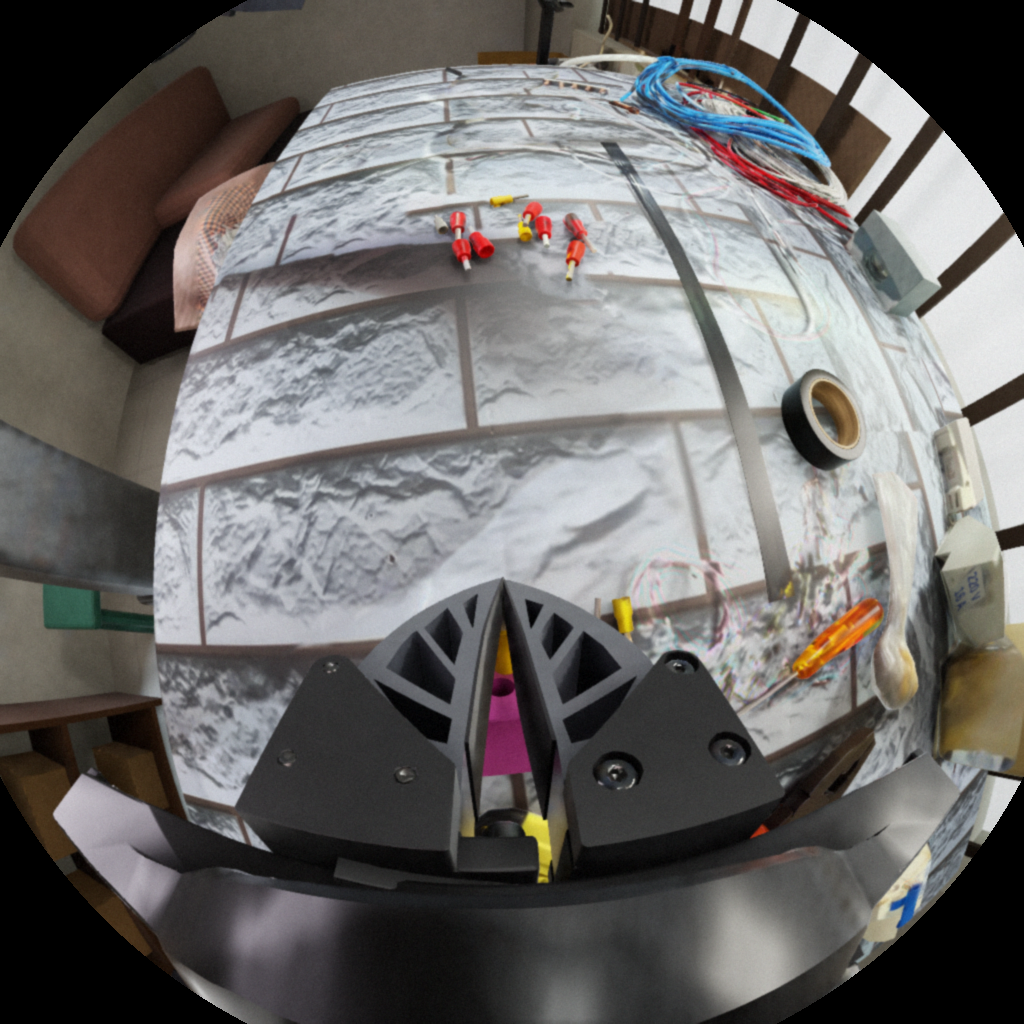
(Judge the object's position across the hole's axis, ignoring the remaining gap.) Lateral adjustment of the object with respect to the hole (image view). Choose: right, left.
Left

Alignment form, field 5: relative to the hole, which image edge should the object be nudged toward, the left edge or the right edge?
Left edge

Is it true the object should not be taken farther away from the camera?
Yes
